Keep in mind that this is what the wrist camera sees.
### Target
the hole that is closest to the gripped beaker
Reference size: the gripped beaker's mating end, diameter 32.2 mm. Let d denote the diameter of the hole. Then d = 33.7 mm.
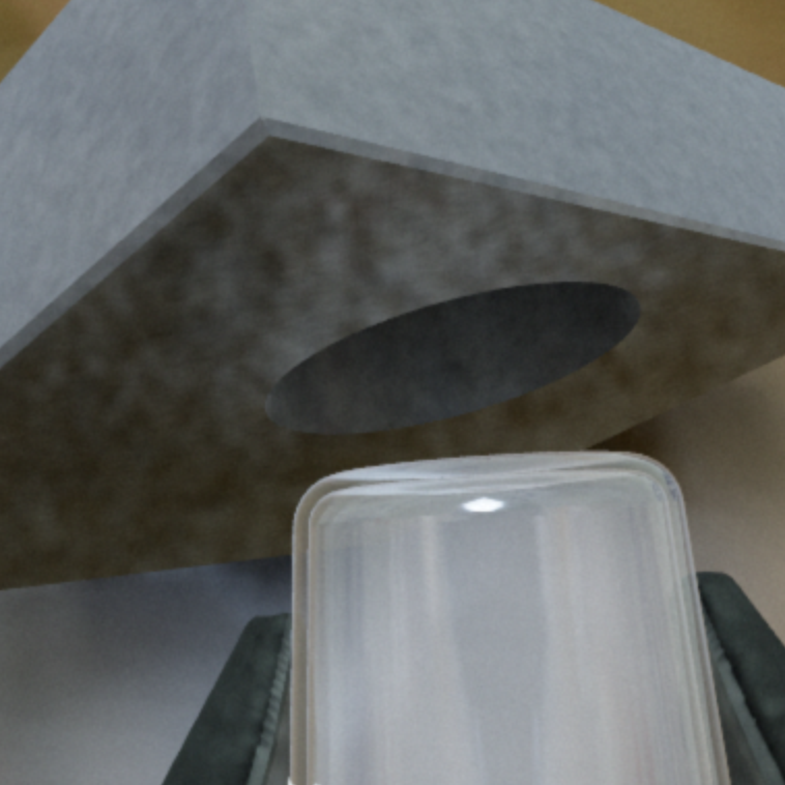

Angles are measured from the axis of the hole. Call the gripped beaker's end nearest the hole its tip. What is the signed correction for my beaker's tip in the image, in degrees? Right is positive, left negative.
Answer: -11°
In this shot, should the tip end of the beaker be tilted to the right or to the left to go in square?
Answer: It should be tilted to the left.
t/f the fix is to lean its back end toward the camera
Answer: true
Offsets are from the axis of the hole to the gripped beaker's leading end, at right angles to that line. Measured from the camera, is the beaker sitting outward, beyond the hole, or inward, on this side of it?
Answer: Outward
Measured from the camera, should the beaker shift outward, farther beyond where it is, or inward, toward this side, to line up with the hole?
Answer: Inward
